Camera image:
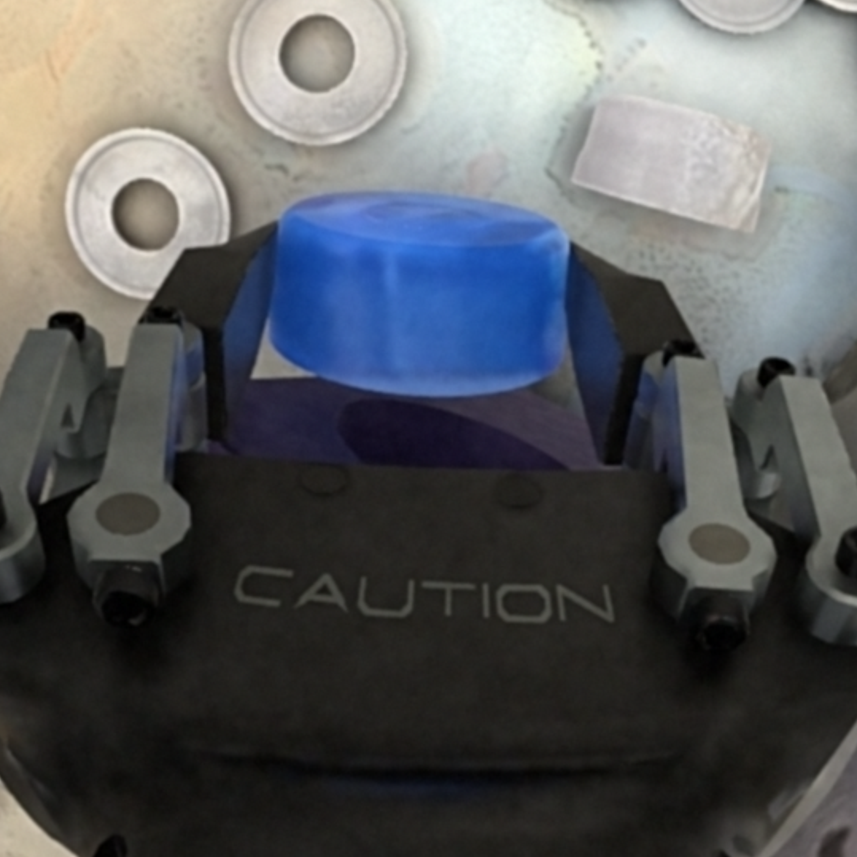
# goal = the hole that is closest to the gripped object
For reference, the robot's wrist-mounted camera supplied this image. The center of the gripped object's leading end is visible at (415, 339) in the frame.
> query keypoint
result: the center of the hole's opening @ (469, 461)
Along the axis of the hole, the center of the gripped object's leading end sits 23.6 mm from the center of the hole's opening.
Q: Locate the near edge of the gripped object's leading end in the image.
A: (390, 394)

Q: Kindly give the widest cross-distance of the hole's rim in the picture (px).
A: 282 px

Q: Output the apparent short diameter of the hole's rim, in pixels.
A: 94 px

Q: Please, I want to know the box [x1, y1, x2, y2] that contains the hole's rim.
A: [336, 398, 600, 534]

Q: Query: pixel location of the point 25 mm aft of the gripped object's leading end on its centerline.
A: (425, 215)

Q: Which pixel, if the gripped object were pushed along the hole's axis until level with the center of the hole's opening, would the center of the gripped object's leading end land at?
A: (376, 444)

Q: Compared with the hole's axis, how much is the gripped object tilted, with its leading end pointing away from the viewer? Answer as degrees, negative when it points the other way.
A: +7

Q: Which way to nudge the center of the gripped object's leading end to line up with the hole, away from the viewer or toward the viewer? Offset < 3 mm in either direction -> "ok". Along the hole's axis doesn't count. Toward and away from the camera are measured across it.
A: Away

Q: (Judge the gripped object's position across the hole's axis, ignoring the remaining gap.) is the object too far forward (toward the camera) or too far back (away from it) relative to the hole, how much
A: too far forward, 10.9 mm

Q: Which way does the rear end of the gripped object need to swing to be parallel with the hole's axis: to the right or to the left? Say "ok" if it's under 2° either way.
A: Right

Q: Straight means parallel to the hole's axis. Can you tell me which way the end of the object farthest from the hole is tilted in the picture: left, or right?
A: Left

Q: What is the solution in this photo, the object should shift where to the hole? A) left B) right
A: B

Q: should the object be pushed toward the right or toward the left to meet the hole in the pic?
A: toward the right
